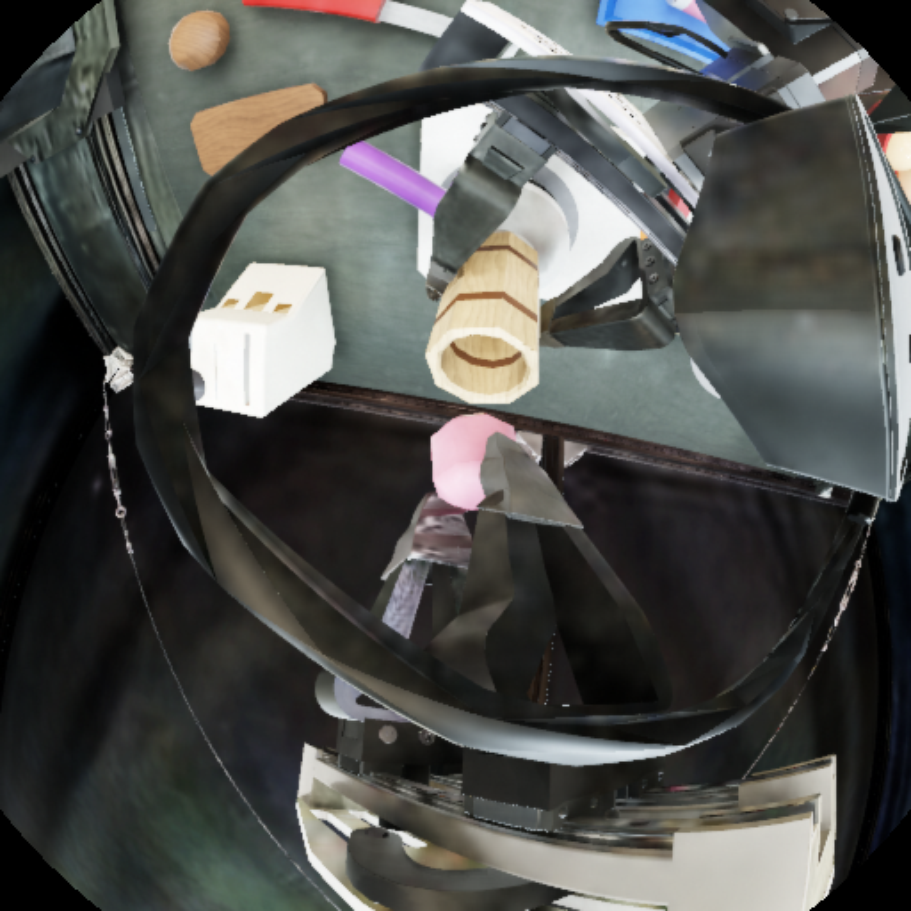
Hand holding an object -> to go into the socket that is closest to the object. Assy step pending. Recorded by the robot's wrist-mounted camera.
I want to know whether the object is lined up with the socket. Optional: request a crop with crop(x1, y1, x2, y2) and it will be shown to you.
crop(360, 290, 630, 560)
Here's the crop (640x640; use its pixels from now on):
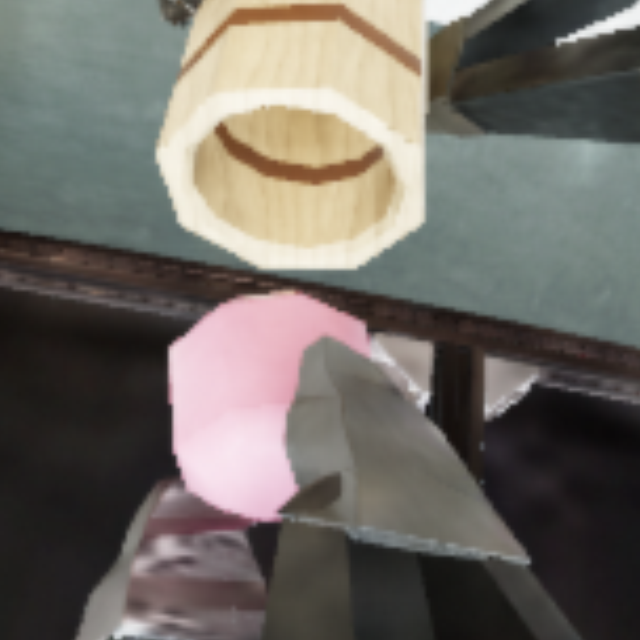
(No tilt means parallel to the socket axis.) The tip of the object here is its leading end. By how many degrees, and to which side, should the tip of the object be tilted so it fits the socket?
13° to the right
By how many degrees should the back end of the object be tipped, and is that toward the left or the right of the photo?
13°, toward the left.
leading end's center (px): (267, 333)
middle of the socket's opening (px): (292, 188)
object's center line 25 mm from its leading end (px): (285, 488)
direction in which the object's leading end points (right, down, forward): [-0.07, -0.83, 0.55]
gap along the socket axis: 29.4 mm
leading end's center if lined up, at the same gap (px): (269, 335)
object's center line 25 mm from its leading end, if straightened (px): (241, 490)
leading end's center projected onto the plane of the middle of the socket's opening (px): (290, 186)
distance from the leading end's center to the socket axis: 0.5 mm
